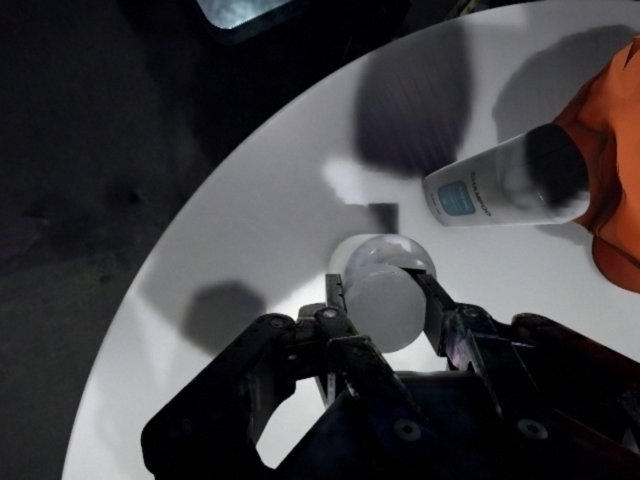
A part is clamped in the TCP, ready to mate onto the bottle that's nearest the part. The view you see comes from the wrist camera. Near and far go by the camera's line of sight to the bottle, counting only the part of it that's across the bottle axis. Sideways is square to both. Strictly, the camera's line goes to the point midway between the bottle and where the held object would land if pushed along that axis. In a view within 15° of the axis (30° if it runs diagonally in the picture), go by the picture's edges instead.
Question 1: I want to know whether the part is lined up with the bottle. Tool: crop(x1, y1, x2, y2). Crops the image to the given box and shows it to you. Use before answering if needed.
crop(250, 200, 440, 390)
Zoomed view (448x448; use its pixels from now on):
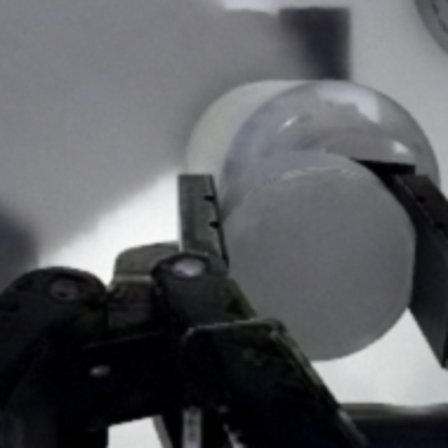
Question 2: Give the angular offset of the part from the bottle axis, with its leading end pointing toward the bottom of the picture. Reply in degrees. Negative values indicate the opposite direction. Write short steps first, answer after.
Leading end at (300, 234)
10 mm back along its center line: (309, 254)
If it were straight, that would be at (314, 243)
The difference has a component of 11.6 px toward the bottom of the picture
At about 5.13 px/mm, that's 11.6 / 5.13 = 2.3 mm
Its rear end leans asin(2.3 / 10) = 13° that way, so its leading end points toward the top of the picture
So: -13
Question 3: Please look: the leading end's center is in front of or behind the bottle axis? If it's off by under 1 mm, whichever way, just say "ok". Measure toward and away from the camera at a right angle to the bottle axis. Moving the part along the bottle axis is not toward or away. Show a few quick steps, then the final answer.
Leading end at (300, 234), bottle at (365, 208)
Gap along the axis ≈ 6.7 mm
Pushed straight on, it lands at (292, 228)
Its miss has a component of 55.1 px toward the viewer
Scale that way ≈ 4.48 px/mm
Offset = 55.1 / 4.48 = 12.3 mm
So: in front
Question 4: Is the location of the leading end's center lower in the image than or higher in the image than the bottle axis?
lower
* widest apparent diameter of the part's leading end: 177 px
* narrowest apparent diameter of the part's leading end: 163 px
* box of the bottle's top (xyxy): [292, 134, 436, 282]
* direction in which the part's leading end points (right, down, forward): [-0.02, -0.23, 0.97]
